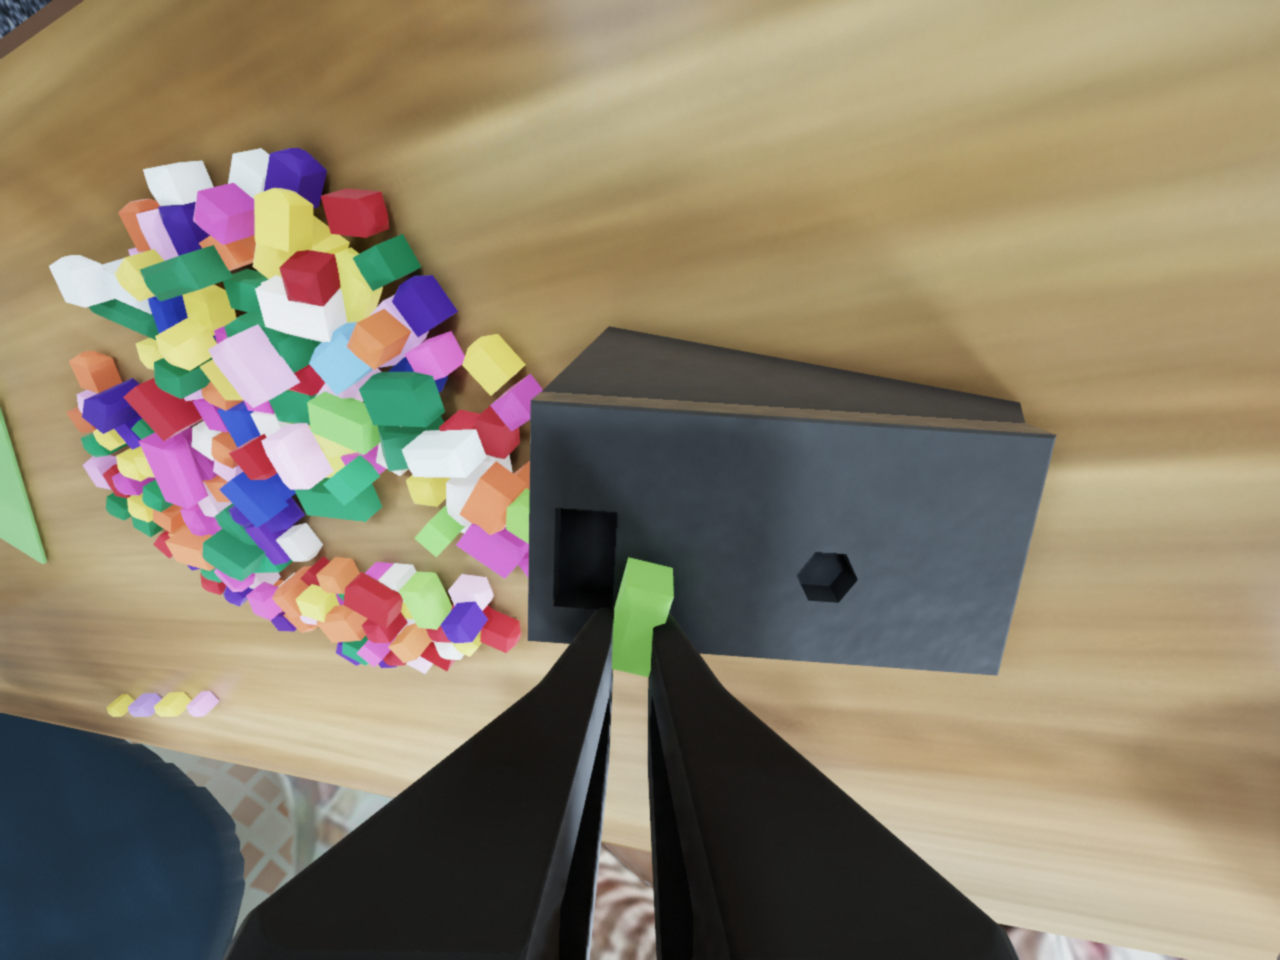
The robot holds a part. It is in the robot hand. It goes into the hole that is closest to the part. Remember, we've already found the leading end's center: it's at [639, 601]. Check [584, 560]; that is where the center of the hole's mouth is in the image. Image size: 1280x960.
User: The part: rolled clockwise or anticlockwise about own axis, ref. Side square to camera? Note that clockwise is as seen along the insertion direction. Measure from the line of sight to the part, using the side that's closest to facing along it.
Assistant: Clockwise
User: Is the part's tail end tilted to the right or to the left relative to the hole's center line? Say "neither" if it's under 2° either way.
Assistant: neither
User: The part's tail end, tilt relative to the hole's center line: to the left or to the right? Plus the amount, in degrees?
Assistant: Right, 1°
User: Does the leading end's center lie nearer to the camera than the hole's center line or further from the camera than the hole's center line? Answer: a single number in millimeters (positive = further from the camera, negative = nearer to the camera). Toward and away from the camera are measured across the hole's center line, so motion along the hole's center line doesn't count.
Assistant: 5
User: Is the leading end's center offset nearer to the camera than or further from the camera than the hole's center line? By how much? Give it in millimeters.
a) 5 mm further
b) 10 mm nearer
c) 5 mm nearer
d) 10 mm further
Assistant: a
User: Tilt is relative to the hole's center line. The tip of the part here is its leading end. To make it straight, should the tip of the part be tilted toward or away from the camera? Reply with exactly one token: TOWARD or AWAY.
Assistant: AWAY
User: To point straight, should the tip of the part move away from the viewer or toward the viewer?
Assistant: away
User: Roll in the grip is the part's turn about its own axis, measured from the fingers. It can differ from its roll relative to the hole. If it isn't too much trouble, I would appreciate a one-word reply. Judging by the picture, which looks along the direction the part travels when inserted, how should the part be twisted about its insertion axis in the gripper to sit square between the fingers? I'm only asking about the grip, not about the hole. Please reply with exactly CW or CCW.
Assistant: CCW
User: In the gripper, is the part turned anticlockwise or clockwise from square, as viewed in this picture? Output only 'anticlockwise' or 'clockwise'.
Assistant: clockwise
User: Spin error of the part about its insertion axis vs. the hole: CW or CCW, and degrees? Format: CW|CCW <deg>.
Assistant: CW 11
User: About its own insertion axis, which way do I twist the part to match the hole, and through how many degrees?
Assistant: Counterclockwise, through 11 degrees.
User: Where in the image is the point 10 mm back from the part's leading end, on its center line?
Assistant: [637, 634]
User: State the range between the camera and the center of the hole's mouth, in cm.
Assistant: 11.8 cm
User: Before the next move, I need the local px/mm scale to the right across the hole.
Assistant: 5.6
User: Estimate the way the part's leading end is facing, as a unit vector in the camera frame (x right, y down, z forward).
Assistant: [0.04, -0.36, 0.93]
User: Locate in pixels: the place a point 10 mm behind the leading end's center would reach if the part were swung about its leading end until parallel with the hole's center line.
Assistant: [636, 629]
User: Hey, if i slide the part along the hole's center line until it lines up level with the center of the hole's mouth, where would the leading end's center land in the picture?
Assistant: [639, 594]
